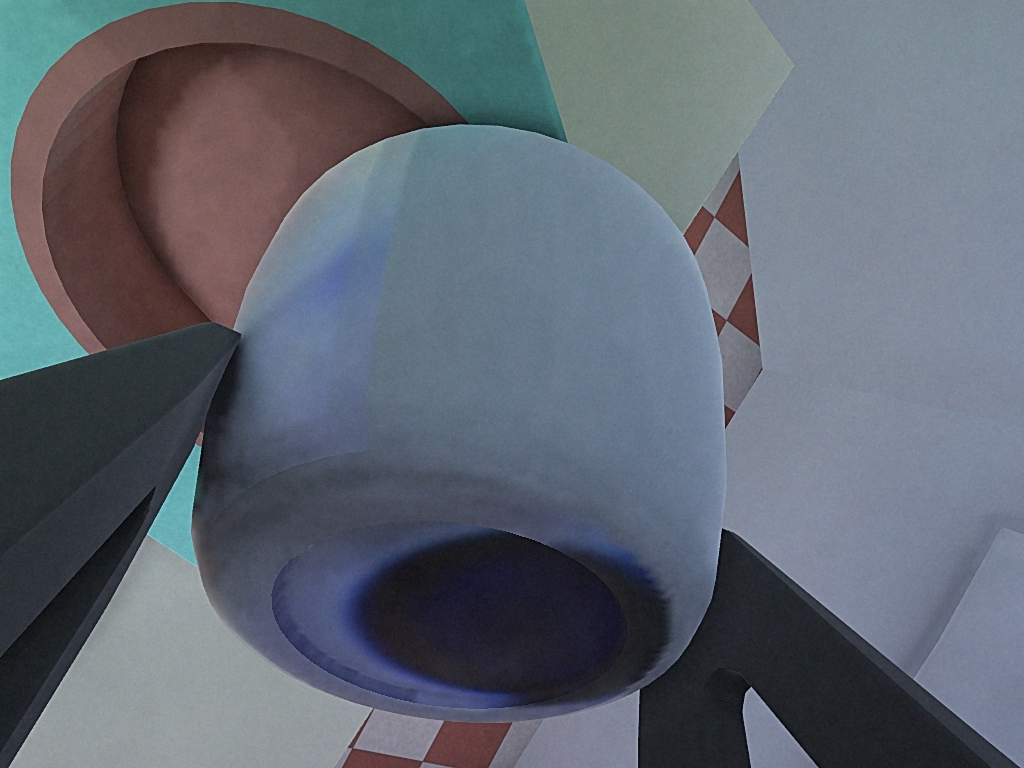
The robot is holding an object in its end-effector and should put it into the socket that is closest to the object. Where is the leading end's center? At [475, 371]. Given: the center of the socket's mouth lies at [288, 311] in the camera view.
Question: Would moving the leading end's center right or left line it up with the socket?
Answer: left

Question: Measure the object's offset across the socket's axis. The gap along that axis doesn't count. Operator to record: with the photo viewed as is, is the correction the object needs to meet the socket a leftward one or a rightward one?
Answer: Leftward

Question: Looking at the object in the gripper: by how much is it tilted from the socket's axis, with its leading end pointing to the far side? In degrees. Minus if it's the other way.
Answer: 1

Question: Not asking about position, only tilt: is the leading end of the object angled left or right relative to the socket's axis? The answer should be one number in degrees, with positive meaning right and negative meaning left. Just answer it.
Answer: 7

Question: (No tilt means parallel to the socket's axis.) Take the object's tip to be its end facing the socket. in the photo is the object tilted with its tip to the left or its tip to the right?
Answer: right
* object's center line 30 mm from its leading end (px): [449, 558]
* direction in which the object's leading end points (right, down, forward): [0.05, -0.67, 0.75]
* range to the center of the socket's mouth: 9.5 cm
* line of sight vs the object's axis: 41°

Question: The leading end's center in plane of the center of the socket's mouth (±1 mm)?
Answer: no
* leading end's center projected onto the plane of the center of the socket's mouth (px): [473, 326]
